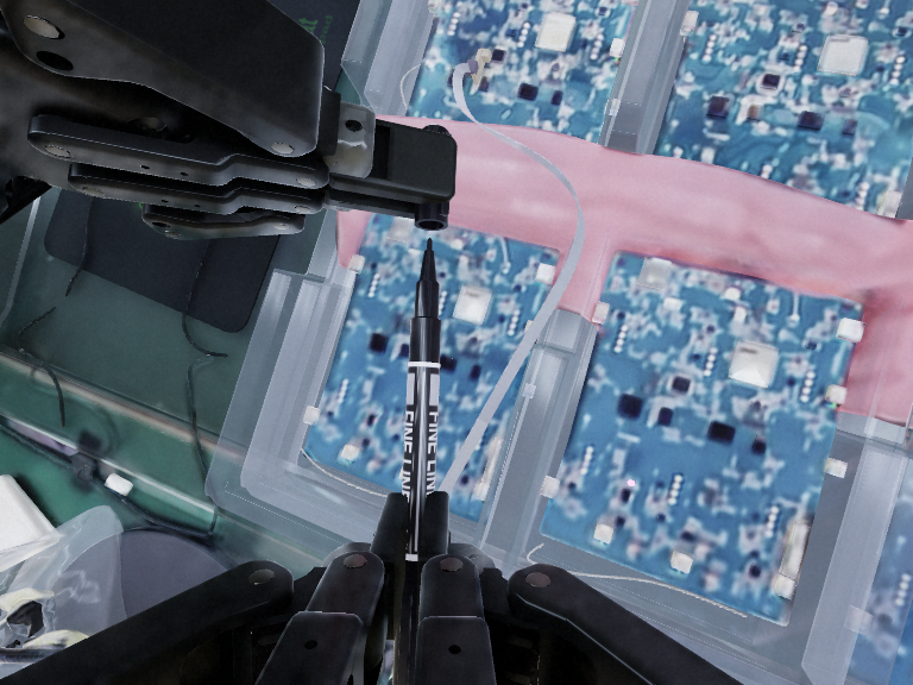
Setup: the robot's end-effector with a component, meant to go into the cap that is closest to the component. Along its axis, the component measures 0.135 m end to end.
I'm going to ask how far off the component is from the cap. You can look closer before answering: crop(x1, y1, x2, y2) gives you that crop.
crop(370, 180, 510, 320)
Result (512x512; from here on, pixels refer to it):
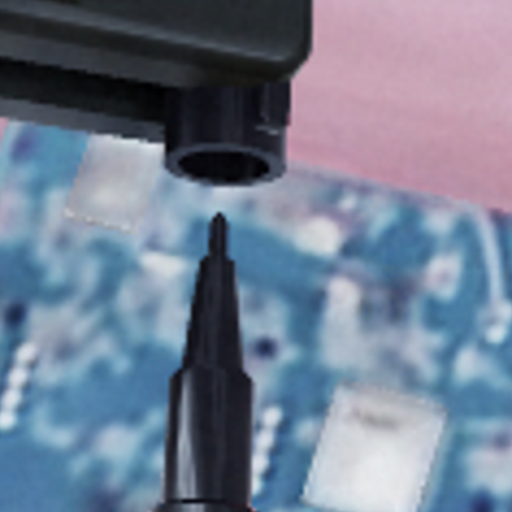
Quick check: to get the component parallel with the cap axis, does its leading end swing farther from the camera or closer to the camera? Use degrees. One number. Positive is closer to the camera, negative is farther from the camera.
0
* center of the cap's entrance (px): [224, 165]
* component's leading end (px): [219, 212]
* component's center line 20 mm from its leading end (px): [209, 438]
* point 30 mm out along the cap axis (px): [203, 499]
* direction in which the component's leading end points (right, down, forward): [0.04, -0.99, 0.12]
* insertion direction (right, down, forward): [0.05, -0.99, 0.13]
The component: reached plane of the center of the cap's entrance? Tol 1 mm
no
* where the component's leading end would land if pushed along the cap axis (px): [223, 157]
